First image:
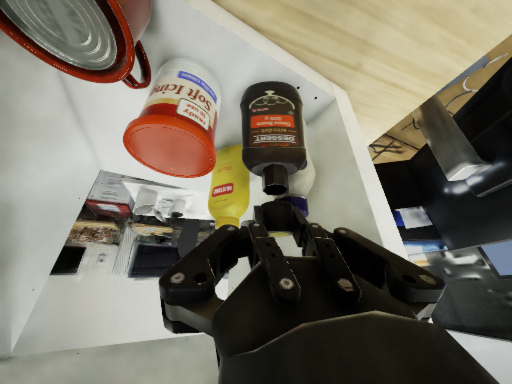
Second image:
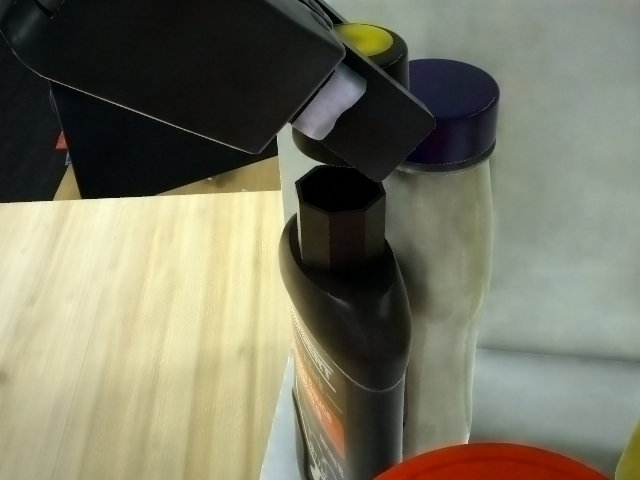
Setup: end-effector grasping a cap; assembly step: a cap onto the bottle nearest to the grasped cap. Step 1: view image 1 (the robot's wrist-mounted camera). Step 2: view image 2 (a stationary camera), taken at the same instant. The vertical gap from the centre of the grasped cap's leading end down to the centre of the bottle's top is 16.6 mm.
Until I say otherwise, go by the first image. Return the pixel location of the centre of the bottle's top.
[275, 190]
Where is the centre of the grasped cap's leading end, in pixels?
[276, 207]
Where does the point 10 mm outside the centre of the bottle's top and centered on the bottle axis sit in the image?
[276, 199]
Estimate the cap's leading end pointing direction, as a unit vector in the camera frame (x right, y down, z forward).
[0.00, -0.90, 0.44]
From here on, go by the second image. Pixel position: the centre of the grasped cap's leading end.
[351, 134]
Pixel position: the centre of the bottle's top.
[339, 187]
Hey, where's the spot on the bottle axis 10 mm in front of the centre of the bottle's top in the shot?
[339, 158]
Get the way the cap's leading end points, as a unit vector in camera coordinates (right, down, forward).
[0.02, 0.77, 0.63]
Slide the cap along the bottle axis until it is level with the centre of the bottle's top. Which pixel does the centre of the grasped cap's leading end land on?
[351, 184]
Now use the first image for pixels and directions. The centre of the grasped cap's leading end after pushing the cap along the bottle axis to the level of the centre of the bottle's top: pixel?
[275, 191]
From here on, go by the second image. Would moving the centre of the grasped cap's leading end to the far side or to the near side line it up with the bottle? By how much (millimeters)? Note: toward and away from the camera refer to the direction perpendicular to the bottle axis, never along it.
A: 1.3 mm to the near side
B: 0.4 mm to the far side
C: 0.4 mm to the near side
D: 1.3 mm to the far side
A
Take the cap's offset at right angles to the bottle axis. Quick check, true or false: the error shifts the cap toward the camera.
False
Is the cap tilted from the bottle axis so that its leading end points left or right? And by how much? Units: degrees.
left, 1°
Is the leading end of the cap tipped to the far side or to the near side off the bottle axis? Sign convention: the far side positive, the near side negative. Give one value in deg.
0
